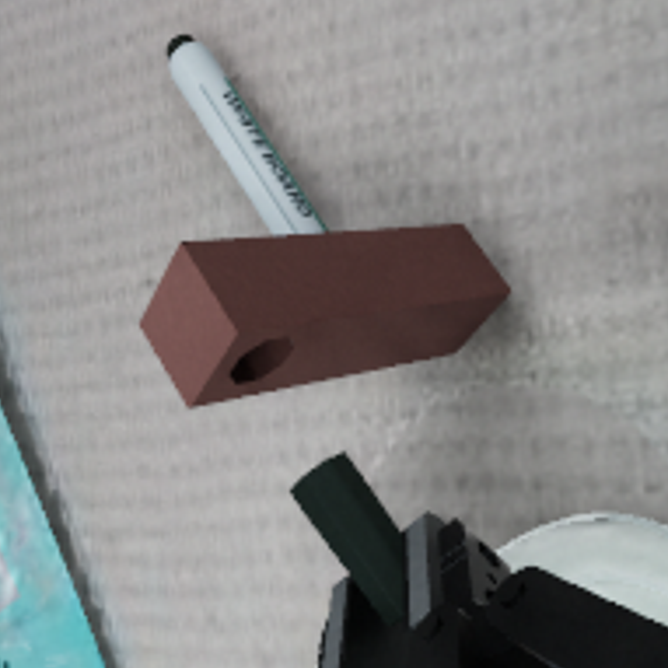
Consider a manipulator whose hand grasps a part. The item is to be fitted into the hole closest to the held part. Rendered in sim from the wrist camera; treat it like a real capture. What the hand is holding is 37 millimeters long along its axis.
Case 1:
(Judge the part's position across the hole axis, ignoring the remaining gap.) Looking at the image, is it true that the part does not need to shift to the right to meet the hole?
No
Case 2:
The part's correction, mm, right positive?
3 mm
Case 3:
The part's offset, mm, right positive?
-3 mm
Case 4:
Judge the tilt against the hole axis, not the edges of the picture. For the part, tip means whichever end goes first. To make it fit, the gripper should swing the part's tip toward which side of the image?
Right
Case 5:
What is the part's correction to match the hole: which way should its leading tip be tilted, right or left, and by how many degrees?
Right, 4 degrees
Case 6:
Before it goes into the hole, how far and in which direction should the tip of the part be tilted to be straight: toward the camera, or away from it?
5° away from the camera
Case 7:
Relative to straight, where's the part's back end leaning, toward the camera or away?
It's leaning away from the camera.
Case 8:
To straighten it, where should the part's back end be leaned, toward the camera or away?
It should be leaned toward the camera.
